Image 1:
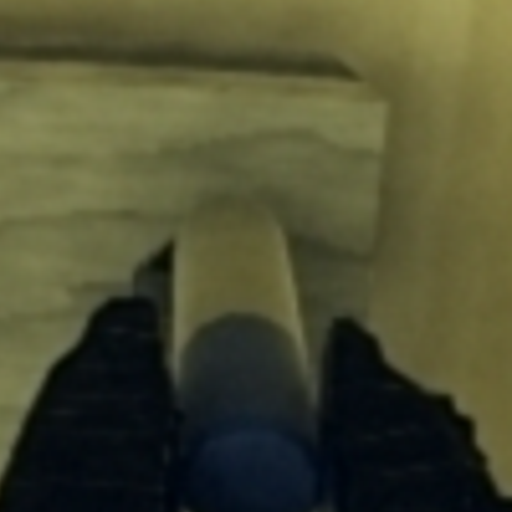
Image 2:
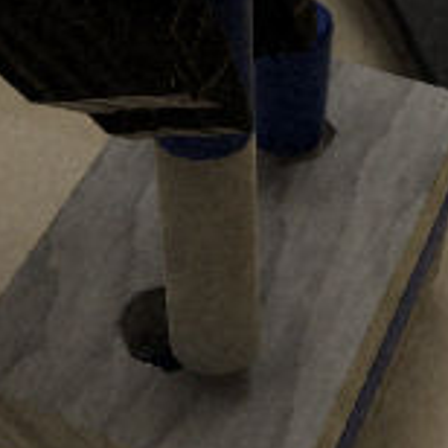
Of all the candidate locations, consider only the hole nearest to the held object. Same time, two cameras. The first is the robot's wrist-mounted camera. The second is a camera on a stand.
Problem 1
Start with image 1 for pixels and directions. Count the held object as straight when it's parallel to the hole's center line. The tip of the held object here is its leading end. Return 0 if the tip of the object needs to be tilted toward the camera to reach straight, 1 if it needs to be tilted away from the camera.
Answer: 1
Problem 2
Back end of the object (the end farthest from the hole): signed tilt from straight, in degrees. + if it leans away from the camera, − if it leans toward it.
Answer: 4.0°
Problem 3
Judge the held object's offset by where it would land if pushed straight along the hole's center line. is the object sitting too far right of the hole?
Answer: yes
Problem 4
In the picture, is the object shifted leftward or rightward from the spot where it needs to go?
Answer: It's shifted rightward.
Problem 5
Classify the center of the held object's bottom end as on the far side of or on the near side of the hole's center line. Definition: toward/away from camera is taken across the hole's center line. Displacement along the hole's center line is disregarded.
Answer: near side
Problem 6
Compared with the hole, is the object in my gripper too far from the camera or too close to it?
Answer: It's too close to the camera.
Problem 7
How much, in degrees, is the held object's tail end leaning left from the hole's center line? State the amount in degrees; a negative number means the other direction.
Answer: +4.2
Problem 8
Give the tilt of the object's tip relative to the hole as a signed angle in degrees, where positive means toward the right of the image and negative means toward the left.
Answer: +4.2°
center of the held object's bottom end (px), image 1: (229, 244)
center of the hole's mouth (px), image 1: (194, 298)
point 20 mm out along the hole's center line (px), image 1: (212, 372)
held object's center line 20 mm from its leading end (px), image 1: (237, 334)
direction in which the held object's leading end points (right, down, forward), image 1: [0.03, -0.43, 0.90]
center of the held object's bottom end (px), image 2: (214, 342)
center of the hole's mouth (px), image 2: (171, 325)
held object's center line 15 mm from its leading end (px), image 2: (208, 229)
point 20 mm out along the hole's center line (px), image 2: (173, 187)
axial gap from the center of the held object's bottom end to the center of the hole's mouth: 3 mm
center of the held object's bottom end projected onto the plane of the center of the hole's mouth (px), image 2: (214, 360)
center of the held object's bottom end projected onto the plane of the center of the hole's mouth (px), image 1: (226, 235)
